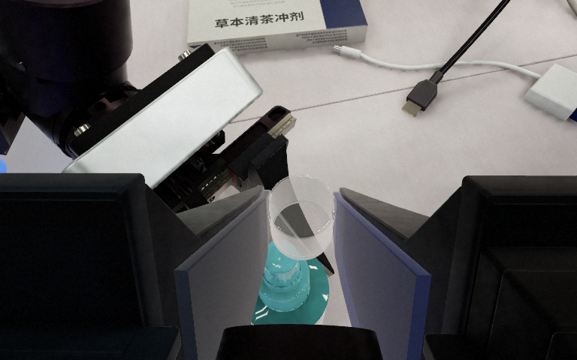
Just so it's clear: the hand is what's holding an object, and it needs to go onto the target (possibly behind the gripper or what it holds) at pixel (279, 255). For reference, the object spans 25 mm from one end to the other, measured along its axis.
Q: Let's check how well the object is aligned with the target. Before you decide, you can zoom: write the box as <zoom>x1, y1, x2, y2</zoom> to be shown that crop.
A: <zoom>210, 180, 380, 350</zoom>
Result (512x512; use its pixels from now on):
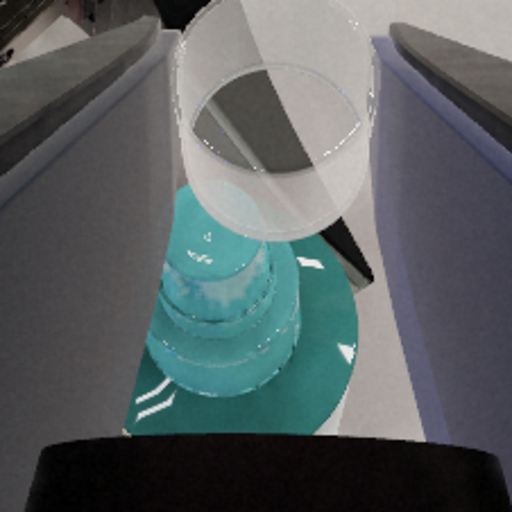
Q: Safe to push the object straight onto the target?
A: Not yet. Swing the object's top 7 deg away from the camera, pivoting on its leading end. Shift the object 8.9 mm left and 2.0 mm away from the camera. Then slide it straight on.
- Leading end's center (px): (275, 150)
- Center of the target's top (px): (209, 228)
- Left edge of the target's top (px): (155, 233)
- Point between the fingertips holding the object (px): (276, 74)
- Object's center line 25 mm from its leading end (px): (275, 74)
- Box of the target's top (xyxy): [155, 177, 262, 281]
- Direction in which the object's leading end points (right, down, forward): [0.03, 0.40, 0.91]
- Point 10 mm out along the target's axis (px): (205, 201)
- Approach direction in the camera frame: [0.04, 0.52, 0.86]
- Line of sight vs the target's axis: 20 deg
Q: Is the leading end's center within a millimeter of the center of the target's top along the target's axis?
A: No
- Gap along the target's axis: 28.8 mm
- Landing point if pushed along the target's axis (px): (276, 235)
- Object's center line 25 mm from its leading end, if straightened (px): (274, 42)
